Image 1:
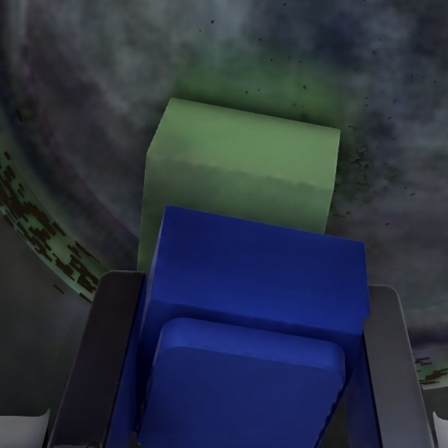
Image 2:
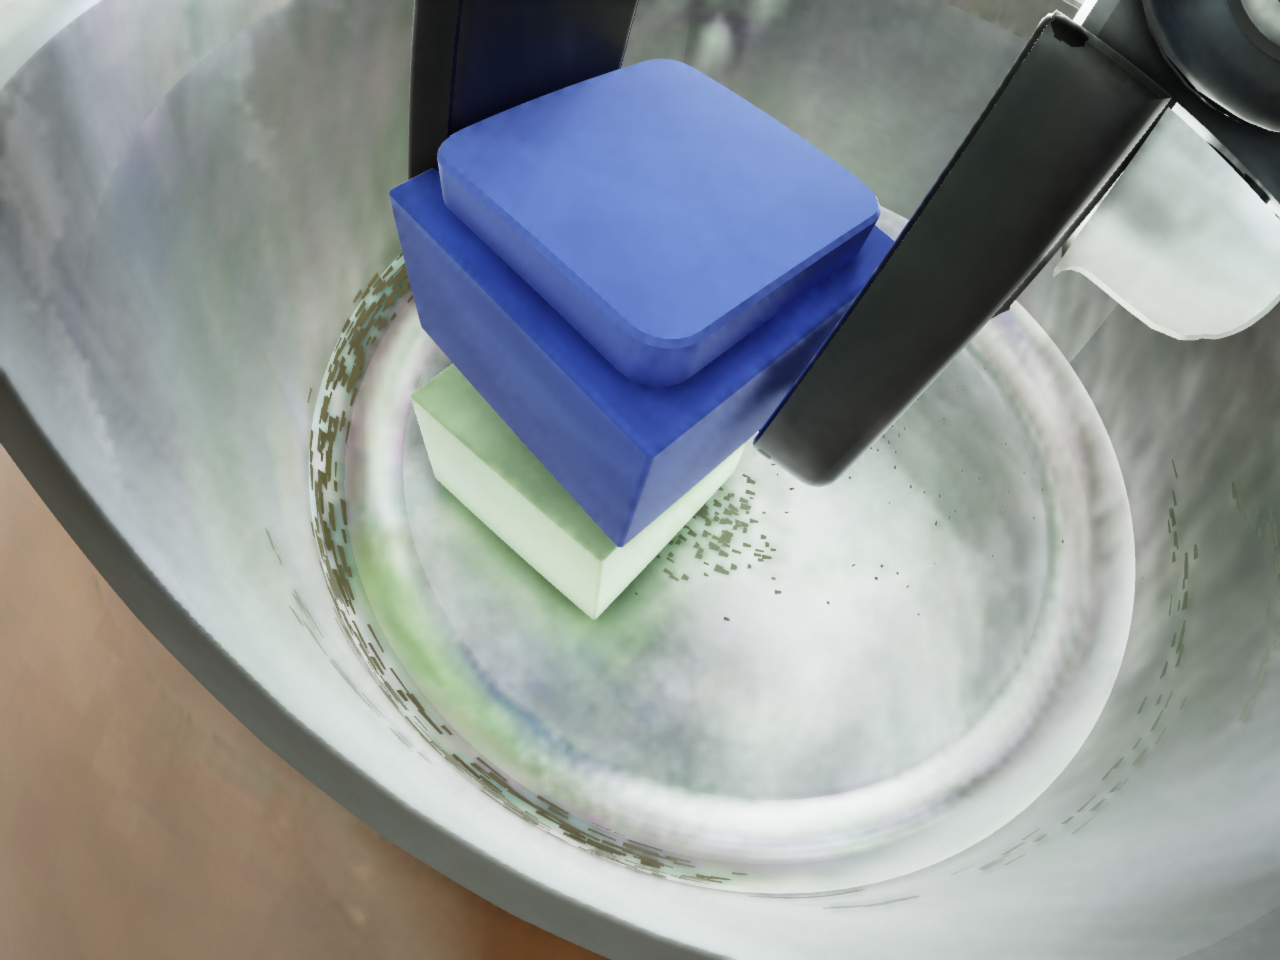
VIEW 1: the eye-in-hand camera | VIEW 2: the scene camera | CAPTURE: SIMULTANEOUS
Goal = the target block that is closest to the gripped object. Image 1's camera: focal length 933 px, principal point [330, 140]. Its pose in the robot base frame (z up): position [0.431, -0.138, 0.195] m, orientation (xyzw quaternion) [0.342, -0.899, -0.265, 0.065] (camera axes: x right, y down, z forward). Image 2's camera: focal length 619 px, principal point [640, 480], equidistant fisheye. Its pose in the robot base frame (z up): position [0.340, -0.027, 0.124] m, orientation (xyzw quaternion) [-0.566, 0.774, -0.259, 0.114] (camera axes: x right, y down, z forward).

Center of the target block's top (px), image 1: [229, 244]
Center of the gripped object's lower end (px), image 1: [245, 289]
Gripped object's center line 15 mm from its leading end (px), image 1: [240, 364]
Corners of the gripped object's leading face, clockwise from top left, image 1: [166, 203], [365, 241], [312, 363], [134, 334]
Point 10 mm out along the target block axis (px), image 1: [219, 281]
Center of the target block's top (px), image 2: [592, 389]
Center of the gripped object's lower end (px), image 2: [630, 342]
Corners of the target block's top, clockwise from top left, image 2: [406, 391], [587, 271], [771, 392], [601, 562]
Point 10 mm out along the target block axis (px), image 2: [597, 329]
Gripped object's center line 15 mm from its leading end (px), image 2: [650, 240]
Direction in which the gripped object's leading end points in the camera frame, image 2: [-0.12, 0.39, 0.91]
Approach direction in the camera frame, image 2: [-0.12, 0.53, 0.84]
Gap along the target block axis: 11.0 mm
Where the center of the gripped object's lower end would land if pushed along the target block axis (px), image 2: [620, 408]
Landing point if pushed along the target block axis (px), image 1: [254, 248]
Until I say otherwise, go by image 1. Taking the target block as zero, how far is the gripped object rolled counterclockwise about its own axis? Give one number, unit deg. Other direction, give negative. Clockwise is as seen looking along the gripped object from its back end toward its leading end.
-5.9
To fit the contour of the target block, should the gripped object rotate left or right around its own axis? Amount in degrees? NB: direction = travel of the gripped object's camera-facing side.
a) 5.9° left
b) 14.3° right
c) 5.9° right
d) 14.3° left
a
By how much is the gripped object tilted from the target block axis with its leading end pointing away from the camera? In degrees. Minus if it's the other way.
-6.2
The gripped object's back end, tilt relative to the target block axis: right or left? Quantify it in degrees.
6.5° right
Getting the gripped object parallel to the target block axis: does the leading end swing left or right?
Right
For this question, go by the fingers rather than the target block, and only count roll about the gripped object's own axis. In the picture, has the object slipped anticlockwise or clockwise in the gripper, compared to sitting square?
clockwise
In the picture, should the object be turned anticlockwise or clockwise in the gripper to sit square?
anticlockwise
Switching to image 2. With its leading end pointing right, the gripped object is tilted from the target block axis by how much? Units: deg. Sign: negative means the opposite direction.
-1.0
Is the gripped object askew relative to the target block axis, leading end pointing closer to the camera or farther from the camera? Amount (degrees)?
8.9° farther
